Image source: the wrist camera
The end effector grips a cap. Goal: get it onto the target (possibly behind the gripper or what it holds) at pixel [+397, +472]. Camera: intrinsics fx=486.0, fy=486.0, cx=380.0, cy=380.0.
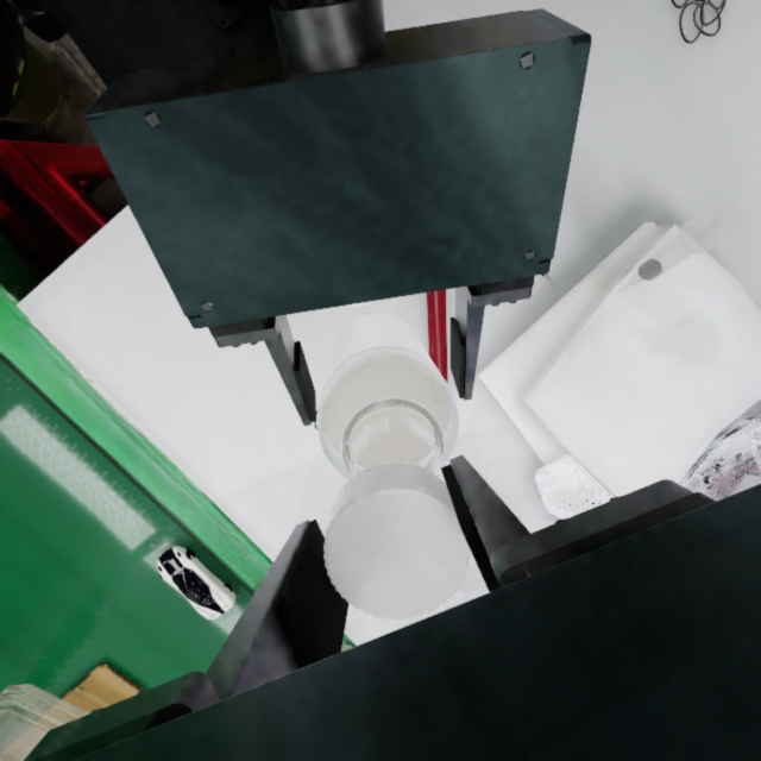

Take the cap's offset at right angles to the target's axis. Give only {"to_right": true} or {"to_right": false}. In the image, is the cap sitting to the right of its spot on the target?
{"to_right": false}
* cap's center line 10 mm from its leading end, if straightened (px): (398,542)
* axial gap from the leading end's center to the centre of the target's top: 28.2 mm
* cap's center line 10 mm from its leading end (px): (396,539)
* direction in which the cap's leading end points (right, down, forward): [0.00, -0.16, 0.99]
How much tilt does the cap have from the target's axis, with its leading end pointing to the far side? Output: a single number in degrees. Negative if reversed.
7
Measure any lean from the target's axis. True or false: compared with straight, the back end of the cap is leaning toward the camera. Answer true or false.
true
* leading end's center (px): (395,522)
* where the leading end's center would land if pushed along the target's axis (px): (388,477)
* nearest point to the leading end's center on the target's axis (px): (405,516)
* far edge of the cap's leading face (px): (404,581)
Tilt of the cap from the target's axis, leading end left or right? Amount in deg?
2° right
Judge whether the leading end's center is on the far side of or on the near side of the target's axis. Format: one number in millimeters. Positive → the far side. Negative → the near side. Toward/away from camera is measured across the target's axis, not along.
1.4
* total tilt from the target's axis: 7°
